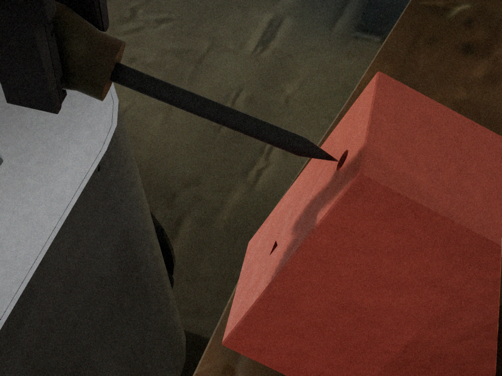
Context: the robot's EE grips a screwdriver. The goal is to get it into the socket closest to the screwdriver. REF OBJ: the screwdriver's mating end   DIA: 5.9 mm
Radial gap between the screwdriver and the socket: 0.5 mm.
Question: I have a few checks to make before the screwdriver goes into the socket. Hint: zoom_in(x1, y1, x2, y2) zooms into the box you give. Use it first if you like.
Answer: zoom_in(240, 60, 370, 190)
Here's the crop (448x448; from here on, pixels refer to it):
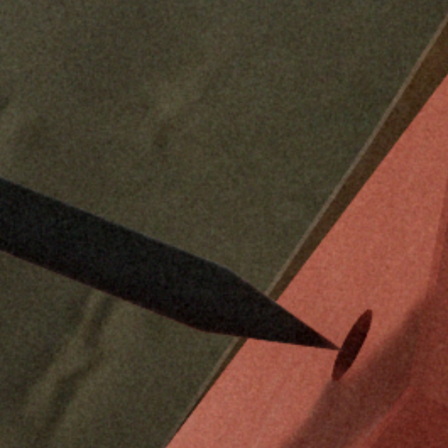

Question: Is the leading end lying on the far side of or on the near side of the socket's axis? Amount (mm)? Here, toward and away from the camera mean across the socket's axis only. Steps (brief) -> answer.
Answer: Leading end at x=344, y=351, socket at x=352, y=345
Gap along the axis ≈ 0.4 mm
Pushed straight in, it lands at x=348, y=353
Its miss has a component of 0.5 px to the near side
Scale that way ≈ 2.71 px/mm
Offset = 0.5 / 2.71 = 0.2 mm
=> 0.2 mm to the near side

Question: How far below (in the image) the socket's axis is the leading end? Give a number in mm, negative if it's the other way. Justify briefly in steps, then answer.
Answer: Leading end at x=344, y=351, socket at x=352, y=345
Gap along the axis ≈ 0.4 mm
Pushed straight in, it lands at x=348, y=353
Its miss has a component of 9.0 px toward the bottom of the picture
Scale that way ≈ 11.73 px/mm
Offset = 9.0 / 11.73 = 0.8 mm
=> 0.8

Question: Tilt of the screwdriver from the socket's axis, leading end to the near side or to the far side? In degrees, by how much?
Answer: 8° to the near side
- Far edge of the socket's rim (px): x=343, y=341
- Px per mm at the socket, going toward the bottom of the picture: 11.7
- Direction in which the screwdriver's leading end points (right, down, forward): [0.93, 0.37, 0.03]
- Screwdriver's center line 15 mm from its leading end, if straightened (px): x=191, y=272
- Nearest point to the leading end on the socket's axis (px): x=348, y=343
